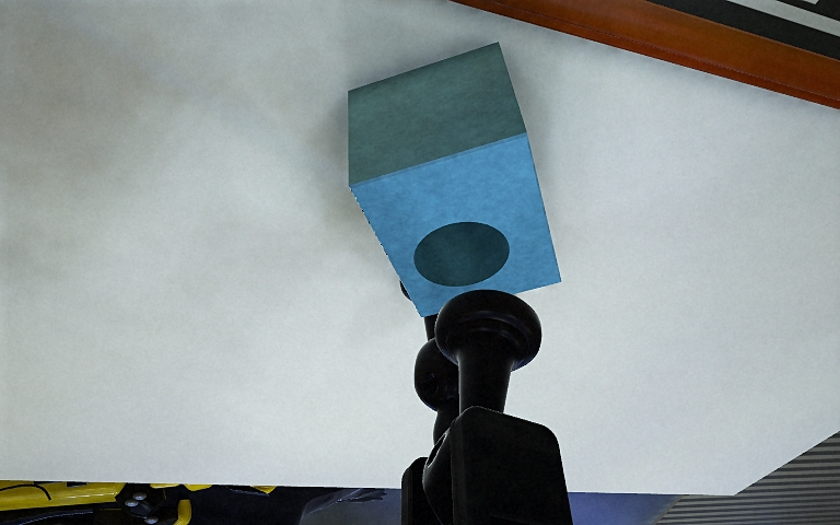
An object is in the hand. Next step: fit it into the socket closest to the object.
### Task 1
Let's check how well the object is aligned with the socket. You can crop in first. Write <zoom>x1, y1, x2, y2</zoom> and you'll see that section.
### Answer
<zoom>280, 90, 620, 430</zoom>
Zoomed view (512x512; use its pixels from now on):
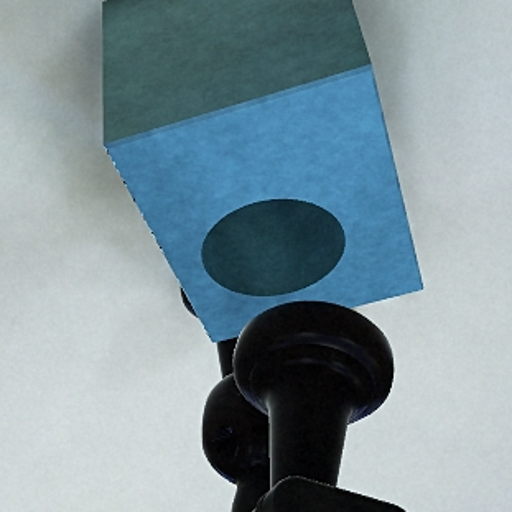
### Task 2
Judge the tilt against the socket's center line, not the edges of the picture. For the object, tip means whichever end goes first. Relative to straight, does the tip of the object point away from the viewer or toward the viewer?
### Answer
away
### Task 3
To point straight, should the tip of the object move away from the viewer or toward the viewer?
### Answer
toward
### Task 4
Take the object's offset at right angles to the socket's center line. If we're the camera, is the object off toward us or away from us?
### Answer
toward us
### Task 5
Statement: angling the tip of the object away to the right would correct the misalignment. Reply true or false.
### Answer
false
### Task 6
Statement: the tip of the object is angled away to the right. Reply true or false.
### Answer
true
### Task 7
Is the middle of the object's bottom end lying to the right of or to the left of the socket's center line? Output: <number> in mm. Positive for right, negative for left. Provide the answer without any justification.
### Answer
4.0
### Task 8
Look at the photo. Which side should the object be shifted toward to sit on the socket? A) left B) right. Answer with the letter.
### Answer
A
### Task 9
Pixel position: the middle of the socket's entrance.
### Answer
(273, 250)
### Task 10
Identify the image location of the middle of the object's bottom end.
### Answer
(313, 353)
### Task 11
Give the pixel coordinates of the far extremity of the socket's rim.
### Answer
(281, 294)
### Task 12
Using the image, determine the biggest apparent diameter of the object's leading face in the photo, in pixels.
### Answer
157 px
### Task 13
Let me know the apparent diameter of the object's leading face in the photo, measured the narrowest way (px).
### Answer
105 px
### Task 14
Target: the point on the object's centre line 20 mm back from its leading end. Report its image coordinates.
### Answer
(305, 451)
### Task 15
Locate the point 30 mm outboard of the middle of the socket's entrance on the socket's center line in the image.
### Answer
(294, 377)
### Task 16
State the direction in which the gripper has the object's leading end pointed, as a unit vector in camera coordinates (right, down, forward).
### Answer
[0.14, -0.67, 0.73]
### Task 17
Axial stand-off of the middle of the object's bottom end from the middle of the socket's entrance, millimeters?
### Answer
31.6 mm
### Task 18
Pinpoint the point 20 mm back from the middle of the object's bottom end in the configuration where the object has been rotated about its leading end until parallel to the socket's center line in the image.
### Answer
(333, 460)
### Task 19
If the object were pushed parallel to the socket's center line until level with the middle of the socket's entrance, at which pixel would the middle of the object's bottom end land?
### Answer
(288, 216)
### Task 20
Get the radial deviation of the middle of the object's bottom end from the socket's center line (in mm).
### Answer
9.5 mm
